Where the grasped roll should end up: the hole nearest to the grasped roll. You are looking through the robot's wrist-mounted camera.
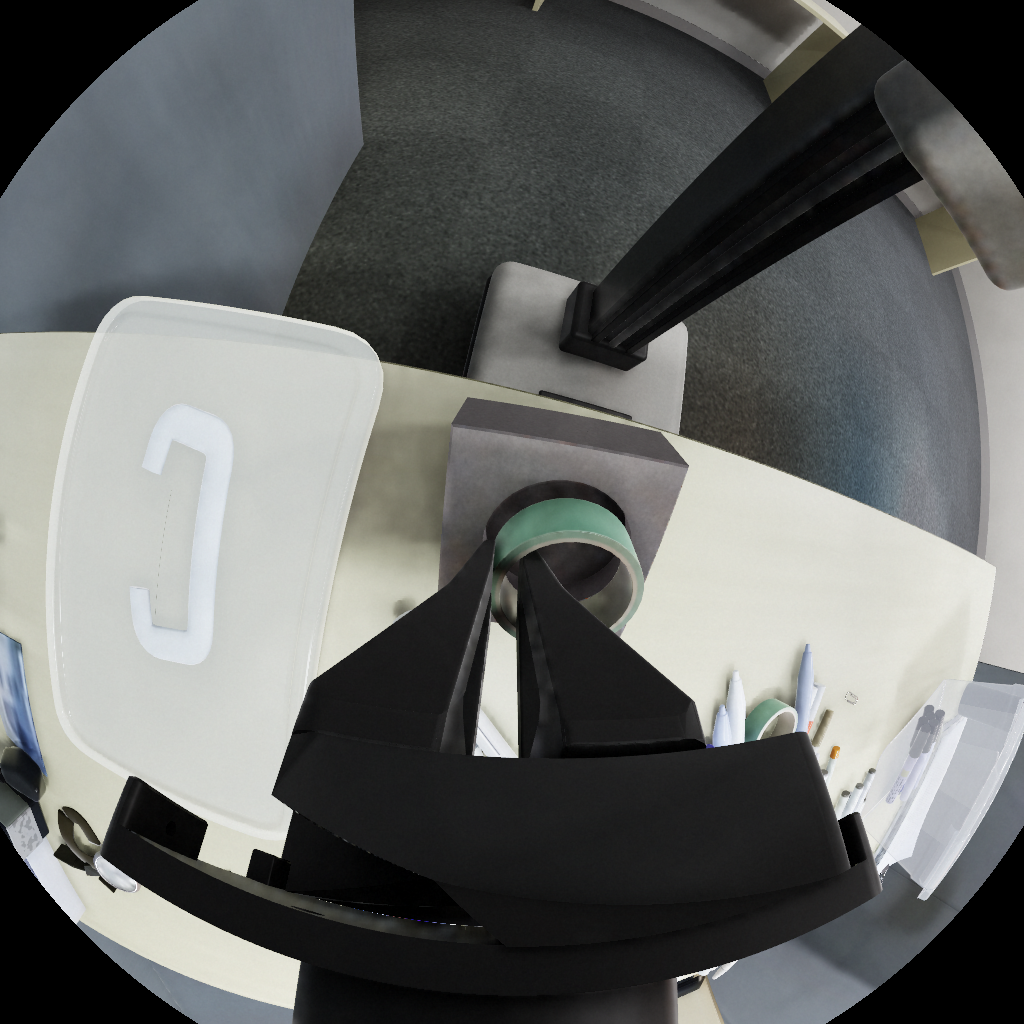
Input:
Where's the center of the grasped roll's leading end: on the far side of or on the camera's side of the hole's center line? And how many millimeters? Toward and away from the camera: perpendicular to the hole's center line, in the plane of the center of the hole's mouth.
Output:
2.3 mm to the far side
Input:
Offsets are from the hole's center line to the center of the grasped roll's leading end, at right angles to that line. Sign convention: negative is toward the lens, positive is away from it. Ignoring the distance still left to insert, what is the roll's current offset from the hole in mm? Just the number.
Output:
2.3
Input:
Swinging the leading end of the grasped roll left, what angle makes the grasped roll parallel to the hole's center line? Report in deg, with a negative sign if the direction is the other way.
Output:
-1.2
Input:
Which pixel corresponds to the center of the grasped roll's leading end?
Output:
(562,560)
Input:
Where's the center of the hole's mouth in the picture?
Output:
(557,548)
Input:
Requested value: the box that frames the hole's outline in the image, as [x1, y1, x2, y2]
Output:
[482, 480, 631, 604]
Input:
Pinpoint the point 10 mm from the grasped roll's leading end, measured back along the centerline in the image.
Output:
(564,581)
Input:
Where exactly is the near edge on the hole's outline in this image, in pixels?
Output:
(550,480)
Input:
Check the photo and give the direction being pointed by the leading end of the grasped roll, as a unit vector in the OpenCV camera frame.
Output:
[0.02, -0.50, 0.87]
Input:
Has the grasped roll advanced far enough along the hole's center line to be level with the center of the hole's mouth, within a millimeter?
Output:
No
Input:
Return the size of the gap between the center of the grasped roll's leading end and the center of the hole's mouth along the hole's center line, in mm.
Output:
3.2
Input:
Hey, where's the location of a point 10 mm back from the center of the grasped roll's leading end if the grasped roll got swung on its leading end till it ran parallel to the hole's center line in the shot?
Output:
(564,581)
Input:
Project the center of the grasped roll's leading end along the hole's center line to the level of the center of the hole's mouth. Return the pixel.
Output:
(561,554)
